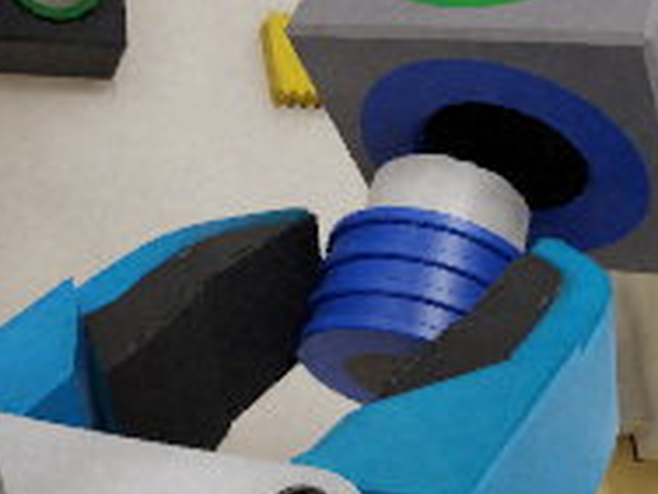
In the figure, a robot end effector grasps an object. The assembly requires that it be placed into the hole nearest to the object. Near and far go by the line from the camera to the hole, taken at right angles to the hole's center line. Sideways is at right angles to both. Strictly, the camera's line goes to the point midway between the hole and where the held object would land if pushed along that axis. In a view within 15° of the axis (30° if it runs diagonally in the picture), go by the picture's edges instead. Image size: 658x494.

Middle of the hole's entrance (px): (501, 165)
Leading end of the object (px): (451, 199)
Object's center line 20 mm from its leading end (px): (429, 289)
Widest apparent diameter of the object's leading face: 161 px
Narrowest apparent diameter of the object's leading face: 82 px
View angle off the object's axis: 60 deg
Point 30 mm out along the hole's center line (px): (455, 301)
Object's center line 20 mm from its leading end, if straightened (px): (421, 285)
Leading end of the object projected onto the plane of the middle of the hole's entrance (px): (456, 186)

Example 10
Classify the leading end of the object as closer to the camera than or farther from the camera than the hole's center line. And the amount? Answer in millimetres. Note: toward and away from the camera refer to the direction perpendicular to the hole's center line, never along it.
12.3 mm farther

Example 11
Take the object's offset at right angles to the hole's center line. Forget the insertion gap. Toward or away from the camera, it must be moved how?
Toward the camera

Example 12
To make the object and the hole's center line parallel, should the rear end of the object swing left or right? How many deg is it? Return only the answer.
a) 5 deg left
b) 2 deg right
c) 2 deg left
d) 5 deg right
a

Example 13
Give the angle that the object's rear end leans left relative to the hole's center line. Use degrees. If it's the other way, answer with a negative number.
-5

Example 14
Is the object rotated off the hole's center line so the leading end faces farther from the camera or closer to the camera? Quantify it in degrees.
1 deg closer
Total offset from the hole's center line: 14.0 mm
